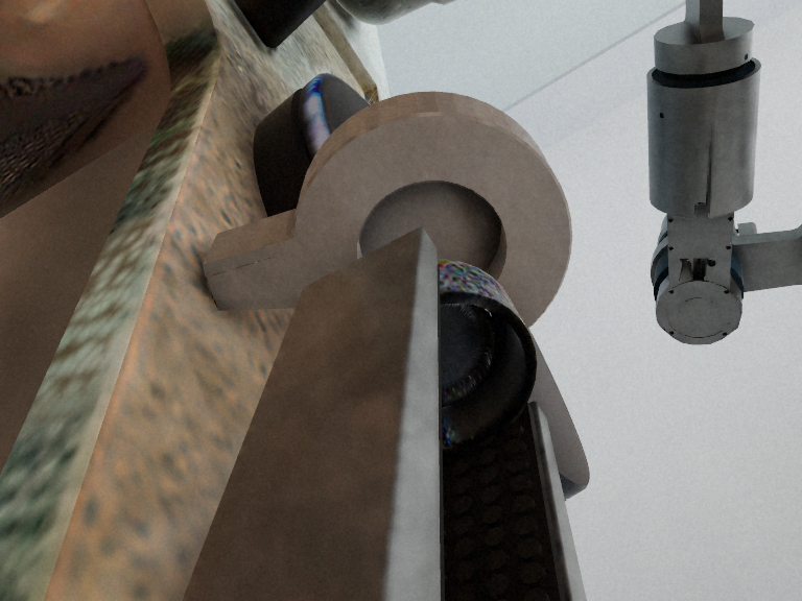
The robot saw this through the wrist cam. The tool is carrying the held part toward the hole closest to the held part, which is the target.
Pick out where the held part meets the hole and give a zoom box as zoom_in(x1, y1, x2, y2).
zoom_in(200, 50, 610, 460)
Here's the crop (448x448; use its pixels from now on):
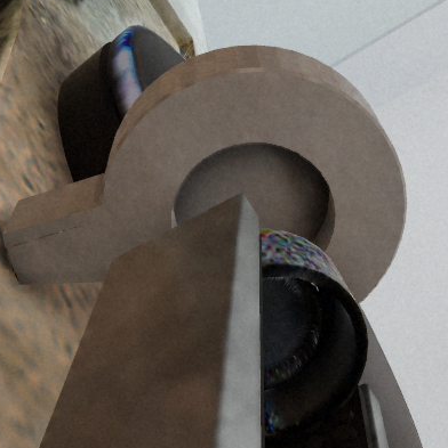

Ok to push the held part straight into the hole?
No. Tilt the held part's rear end 7° left and 3° away from the camera, pivoting on its leading end. Shift the held part 1.7 mm right and 1.5 mm toward the camera. Then slide it straight in.

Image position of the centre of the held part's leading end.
[253, 313]

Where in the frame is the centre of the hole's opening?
[253, 221]

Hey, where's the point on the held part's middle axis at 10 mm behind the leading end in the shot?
[265, 346]

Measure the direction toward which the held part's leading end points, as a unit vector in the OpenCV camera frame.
[-0.13, -0.43, 0.89]

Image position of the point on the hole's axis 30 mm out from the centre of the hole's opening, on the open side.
[264, 306]

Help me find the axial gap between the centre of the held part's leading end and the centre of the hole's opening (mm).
29.0 mm

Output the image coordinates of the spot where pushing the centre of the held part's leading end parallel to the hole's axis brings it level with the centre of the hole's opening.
[244, 229]
